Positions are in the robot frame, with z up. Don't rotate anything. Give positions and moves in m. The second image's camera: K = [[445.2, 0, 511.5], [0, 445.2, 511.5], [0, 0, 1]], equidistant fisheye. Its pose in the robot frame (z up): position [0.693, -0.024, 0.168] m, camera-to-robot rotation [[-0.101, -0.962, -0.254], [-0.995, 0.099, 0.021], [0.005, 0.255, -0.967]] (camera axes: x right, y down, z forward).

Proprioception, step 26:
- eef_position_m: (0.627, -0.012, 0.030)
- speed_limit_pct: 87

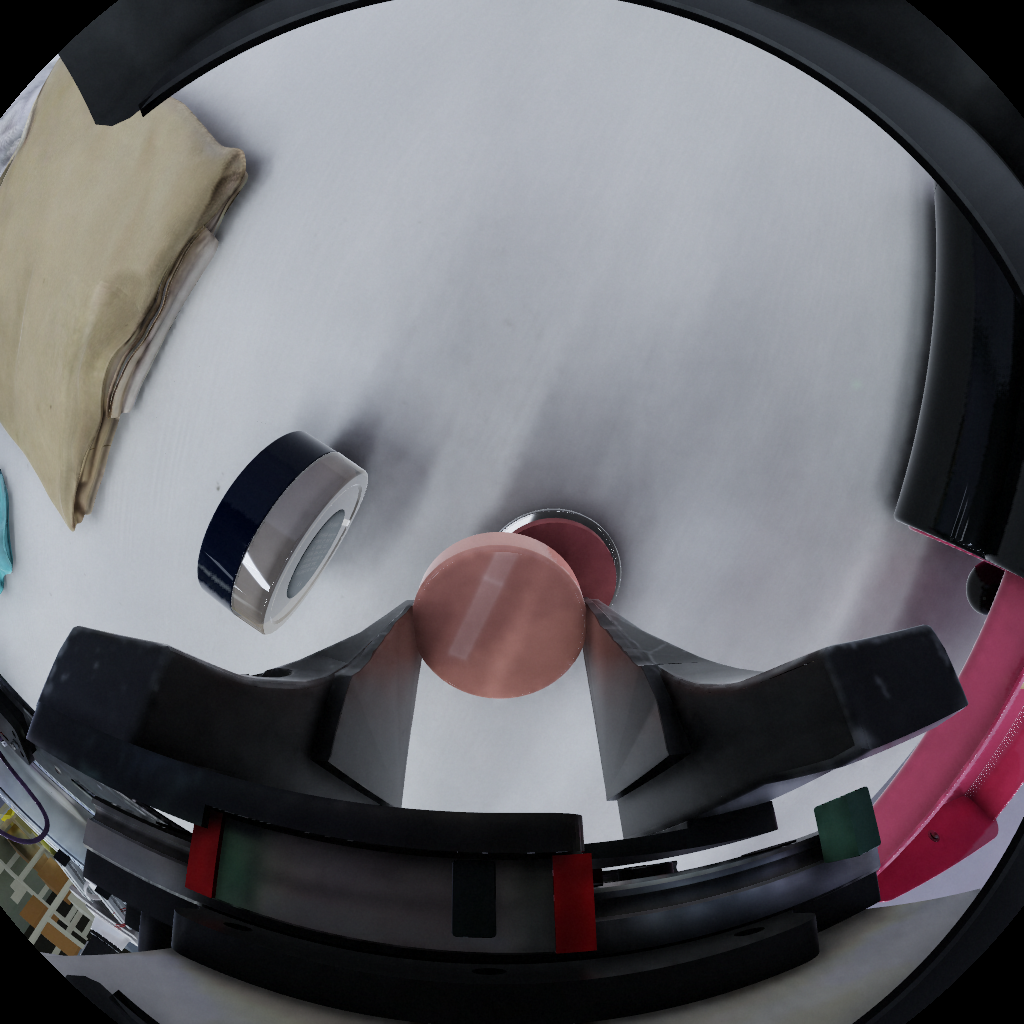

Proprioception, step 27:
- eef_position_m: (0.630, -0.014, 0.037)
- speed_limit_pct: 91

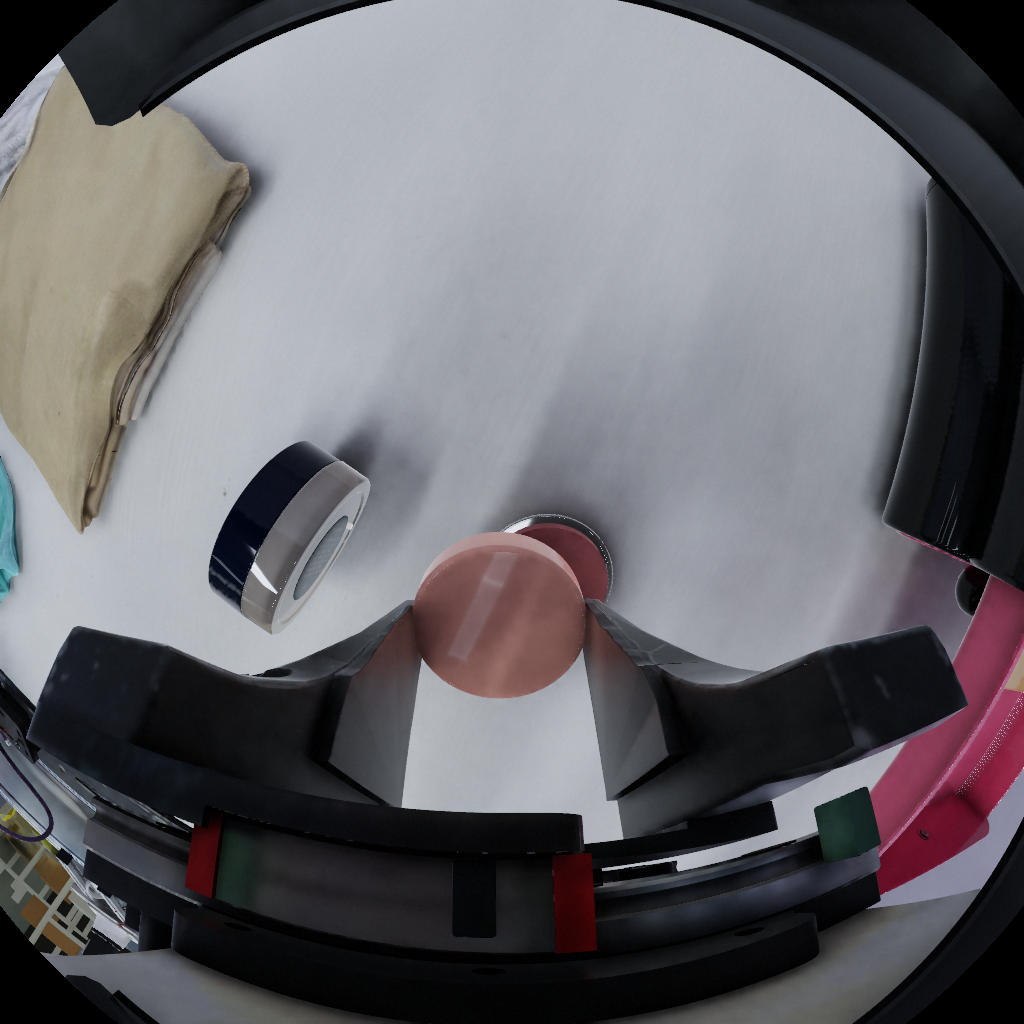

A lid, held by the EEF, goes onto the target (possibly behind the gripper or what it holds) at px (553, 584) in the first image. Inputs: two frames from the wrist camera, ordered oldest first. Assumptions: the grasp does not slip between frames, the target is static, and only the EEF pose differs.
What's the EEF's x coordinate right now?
0.630 m
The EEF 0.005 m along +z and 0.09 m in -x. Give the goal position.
(0.540, -0.014, 0.042)
